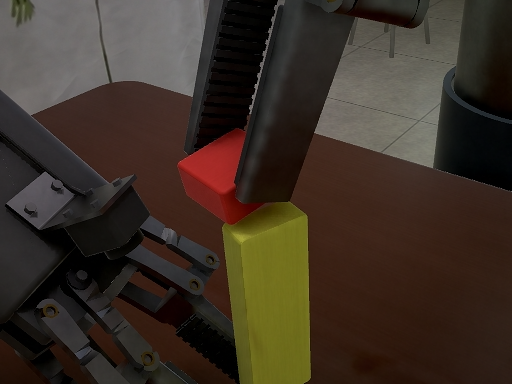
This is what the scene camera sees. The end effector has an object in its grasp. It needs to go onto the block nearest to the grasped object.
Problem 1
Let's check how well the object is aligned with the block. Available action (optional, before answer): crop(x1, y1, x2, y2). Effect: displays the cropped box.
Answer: crop(130, 90, 350, 310)
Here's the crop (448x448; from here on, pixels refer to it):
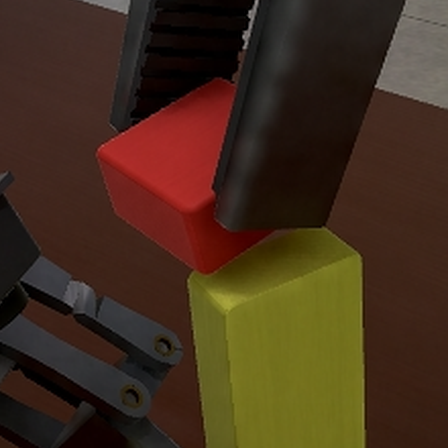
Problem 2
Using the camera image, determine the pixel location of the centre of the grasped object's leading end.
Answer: [221, 204]
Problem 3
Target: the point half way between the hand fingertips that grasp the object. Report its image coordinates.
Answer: [215, 163]
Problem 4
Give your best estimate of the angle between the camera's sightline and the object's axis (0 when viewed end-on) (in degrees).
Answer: 53
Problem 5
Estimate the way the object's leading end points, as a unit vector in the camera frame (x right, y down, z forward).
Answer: [0.18, 0.77, 0.61]
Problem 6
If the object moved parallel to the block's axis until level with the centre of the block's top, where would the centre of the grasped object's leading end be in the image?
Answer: [222, 218]
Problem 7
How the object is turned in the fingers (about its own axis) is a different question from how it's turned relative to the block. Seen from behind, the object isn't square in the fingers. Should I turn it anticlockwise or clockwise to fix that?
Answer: clockwise
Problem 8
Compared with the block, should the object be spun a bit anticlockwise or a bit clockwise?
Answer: clockwise
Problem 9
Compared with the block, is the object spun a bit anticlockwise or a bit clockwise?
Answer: anticlockwise
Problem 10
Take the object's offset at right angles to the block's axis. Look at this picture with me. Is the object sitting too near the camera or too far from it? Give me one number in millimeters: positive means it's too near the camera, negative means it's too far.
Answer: -14.9 mm
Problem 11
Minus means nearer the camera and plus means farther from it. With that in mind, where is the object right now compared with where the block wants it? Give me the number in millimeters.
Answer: +14.9 mm
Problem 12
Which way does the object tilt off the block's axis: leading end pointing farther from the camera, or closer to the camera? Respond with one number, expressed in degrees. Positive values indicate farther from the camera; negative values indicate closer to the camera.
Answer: 5
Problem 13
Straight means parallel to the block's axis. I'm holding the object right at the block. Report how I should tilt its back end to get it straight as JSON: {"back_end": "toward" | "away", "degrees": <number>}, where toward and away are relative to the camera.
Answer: {"back_end": "away", "degrees": 5}
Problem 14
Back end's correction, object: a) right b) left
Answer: a
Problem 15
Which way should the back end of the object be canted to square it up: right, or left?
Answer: It should be canted right.
